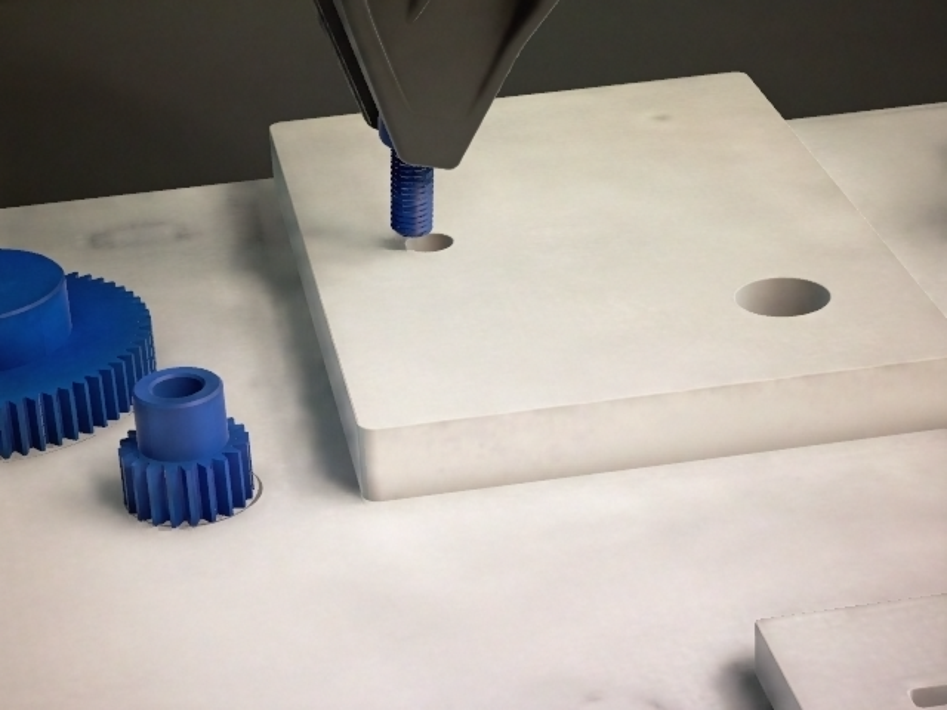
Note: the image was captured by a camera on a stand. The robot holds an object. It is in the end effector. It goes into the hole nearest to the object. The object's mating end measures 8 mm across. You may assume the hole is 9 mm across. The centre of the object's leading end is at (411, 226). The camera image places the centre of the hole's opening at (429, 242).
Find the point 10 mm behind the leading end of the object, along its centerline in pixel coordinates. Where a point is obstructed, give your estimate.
(412, 182)
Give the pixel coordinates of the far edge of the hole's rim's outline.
(428, 233)
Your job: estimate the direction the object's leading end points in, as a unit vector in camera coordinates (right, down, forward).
[-0.02, 0.81, 0.59]
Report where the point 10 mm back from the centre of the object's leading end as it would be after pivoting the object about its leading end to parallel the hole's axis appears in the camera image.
(408, 177)
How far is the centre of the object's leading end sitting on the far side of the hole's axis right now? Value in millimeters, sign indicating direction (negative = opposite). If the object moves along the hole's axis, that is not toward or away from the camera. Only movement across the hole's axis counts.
-1.1
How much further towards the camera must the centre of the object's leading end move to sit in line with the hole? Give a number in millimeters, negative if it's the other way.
-1.1
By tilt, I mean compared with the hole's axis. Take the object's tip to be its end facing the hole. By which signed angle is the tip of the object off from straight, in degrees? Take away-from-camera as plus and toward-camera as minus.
+11°
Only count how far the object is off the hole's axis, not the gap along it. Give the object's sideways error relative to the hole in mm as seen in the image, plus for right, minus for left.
-3.1 mm
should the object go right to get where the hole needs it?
yes
